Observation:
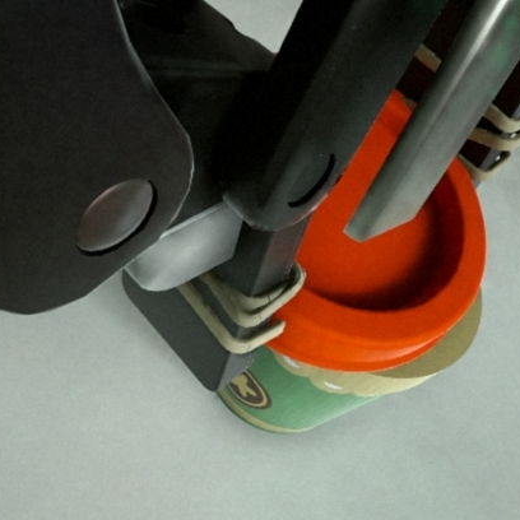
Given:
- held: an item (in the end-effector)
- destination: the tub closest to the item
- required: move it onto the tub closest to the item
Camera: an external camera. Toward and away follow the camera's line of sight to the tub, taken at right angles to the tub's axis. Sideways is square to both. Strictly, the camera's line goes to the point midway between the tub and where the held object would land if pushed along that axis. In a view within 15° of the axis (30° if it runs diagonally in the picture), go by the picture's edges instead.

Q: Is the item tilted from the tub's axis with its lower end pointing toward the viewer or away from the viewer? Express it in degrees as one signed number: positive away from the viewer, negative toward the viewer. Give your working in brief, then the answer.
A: If it were straight, the item would be seen about 44° from end-on
It's seen about 42° from end-on
Its rear end leans 44 - 42 = 2° toward the viewer, so its lower end points away from the viewer
=> +2

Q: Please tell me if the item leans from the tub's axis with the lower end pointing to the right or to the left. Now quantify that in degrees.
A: left, 7°

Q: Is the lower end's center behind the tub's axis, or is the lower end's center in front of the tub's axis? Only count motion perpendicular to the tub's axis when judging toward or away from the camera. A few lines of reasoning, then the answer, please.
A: Lower end at (323, 205), tub at (370, 255)
Gap along the axis ≈ 15.9 mm
Pushed straight on, it lands at (286, 257)
Its miss has a component of 53.9 px toward the viewer
Scale that way ≈ 4.21 px/mm
Offset = 53.9 / 4.21 = 12.8 mm
=> in front
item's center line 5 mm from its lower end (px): (340, 189)
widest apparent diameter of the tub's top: 260 px
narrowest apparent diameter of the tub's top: 186 px
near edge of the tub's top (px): (306, 340)
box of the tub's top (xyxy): [252, 158, 482, 377]
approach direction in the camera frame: [-0.30, 0.57, 0.77]
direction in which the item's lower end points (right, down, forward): [-0.36, 0.48, 0.80]
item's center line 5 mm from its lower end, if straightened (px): (337, 186)
